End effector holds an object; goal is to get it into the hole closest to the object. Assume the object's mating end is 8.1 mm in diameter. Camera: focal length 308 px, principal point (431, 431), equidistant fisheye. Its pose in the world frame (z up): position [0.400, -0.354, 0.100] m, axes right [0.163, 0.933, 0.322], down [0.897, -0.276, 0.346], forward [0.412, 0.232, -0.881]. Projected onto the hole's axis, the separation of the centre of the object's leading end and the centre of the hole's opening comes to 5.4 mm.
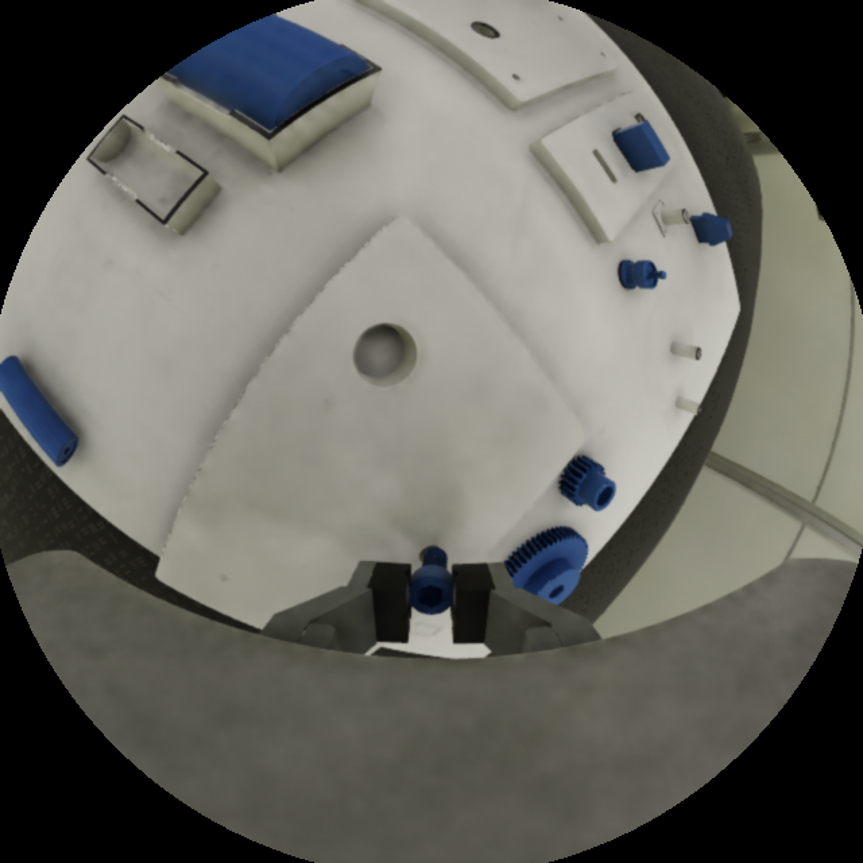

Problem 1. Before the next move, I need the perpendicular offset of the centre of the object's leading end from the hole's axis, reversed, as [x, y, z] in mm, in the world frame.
[3.8, -0.6, 0.0]
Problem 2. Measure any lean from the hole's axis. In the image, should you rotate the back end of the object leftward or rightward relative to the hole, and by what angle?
Rightward, 12.8°
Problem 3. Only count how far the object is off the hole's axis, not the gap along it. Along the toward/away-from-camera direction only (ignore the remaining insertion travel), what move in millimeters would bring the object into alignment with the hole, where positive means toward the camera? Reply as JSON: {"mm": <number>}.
{"mm": -4}
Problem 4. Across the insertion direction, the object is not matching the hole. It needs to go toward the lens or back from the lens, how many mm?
Back from the lens, 4 mm.
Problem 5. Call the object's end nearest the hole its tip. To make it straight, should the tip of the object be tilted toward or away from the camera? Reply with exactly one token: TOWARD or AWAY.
TOWARD
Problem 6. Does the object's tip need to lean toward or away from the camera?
It needs to lean toward the camera.
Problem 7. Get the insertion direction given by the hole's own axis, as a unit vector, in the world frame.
[0.00, 0.00, -1.00]
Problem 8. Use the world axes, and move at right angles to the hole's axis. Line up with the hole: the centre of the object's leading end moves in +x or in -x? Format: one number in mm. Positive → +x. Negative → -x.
+4
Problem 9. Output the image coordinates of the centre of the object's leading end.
(435, 557)
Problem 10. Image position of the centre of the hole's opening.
(431, 554)
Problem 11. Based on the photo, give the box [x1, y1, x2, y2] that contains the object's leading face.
[424, 546, 447, 567]
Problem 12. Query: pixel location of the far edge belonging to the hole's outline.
(434, 561)
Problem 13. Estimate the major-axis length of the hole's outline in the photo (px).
24 px
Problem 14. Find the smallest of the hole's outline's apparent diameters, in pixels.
16 px
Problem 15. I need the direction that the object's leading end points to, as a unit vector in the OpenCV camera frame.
[0.06, 0.01, 1.00]
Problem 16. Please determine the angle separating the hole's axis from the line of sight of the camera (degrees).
47.4°
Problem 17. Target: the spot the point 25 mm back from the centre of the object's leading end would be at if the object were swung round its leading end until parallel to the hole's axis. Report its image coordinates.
(463, 610)
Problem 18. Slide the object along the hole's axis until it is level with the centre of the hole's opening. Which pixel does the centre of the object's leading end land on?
(430, 547)
